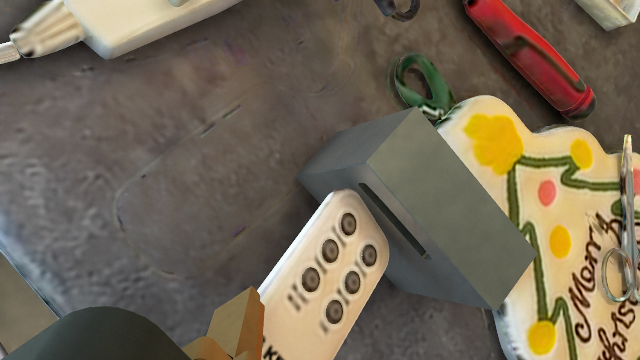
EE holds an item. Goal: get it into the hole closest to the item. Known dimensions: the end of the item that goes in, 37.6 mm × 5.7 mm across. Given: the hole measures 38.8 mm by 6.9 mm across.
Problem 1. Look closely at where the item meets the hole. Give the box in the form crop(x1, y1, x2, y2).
crop(130, 50, 430, 350)
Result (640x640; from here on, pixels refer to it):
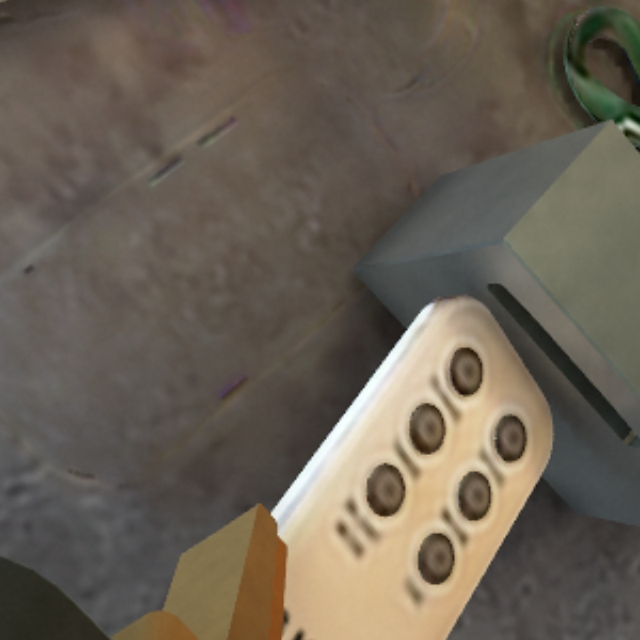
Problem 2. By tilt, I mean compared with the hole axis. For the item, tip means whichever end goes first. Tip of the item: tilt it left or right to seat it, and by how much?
Right by 6°
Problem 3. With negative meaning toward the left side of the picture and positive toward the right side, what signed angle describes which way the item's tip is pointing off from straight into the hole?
-6°
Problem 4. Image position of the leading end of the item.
(509,354)
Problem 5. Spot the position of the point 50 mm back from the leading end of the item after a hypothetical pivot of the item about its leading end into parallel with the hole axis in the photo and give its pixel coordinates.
(317,576)
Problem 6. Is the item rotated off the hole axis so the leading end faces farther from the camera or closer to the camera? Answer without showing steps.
farther
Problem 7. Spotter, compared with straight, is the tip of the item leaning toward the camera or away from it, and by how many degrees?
Away from the camera, 16°
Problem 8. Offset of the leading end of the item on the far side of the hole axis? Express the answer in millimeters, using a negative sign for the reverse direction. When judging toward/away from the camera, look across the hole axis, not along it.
8.9
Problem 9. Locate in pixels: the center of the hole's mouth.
(567,367)
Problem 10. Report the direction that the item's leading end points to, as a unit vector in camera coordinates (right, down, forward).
[0.50, -0.64, 0.58]
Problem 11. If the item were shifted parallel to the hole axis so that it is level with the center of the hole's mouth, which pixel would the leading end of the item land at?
(515,347)
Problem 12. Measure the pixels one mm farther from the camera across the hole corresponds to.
2.1
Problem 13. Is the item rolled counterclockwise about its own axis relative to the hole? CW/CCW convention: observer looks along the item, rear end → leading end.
no
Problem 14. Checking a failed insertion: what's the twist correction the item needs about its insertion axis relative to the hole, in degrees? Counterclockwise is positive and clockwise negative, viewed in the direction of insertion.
13°
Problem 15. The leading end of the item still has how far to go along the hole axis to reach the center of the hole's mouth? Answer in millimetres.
1.7 mm
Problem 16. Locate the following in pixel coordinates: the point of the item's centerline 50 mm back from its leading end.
(359,580)
